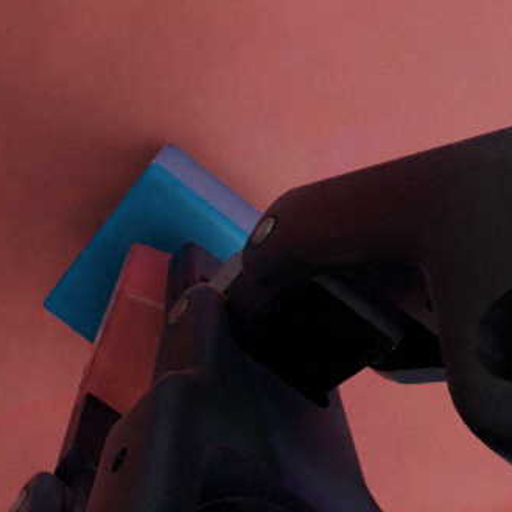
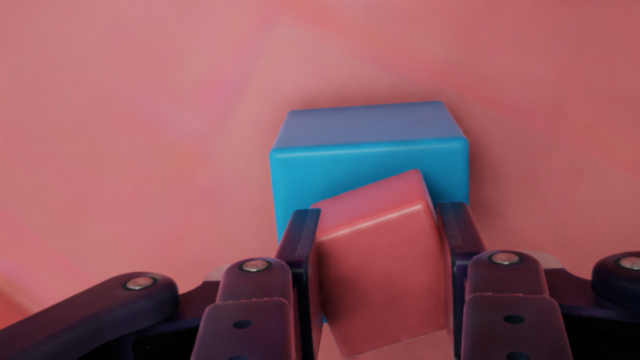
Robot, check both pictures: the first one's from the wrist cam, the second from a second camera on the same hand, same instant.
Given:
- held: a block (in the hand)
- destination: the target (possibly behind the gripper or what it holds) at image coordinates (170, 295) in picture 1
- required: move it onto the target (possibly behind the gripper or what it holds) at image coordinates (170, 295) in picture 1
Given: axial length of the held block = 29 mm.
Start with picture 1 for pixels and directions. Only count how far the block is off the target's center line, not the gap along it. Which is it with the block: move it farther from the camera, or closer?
Move it closer to the camera, 2.8 mm.
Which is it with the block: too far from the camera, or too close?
Too far from the camera, 2.8 mm.
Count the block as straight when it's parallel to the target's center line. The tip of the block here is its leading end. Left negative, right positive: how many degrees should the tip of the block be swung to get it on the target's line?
5°
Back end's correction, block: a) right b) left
b
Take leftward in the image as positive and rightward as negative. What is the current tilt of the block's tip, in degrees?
5°
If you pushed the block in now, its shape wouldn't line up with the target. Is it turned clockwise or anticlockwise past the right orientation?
It's turned anticlockwise past it.
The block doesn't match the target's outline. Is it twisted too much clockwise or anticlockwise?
anticlockwise
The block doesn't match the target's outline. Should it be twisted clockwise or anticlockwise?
clockwise
